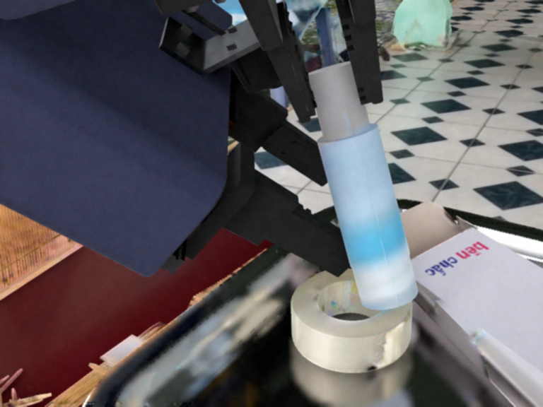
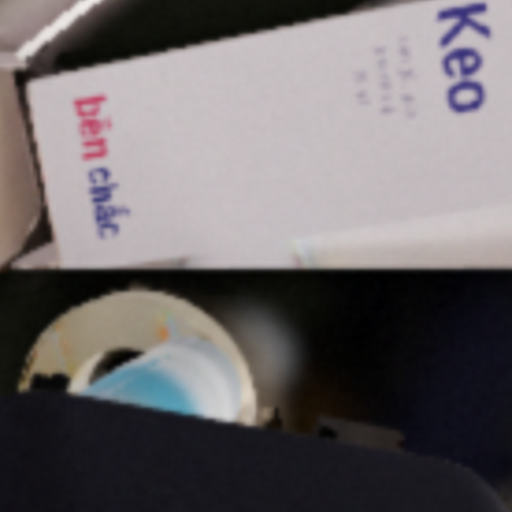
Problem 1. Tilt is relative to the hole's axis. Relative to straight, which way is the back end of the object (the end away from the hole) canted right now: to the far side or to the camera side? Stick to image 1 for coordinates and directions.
Far side
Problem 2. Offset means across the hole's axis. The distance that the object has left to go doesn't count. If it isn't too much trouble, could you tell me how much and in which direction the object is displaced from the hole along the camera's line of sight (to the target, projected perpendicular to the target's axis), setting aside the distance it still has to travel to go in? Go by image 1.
10.0 mm toward the camera
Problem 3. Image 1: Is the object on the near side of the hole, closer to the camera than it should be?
Yes
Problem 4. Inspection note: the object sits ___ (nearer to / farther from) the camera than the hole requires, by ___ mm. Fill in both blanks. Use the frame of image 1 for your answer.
Nearer to, 10.0 mm
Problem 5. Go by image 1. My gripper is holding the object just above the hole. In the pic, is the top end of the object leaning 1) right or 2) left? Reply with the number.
2
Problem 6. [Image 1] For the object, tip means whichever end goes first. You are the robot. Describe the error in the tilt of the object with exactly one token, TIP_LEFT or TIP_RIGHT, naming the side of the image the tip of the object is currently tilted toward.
TIP_RIGHT
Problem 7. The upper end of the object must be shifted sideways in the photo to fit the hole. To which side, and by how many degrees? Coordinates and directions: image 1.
Right, 15°
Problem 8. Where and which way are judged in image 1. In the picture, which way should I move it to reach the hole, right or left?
left
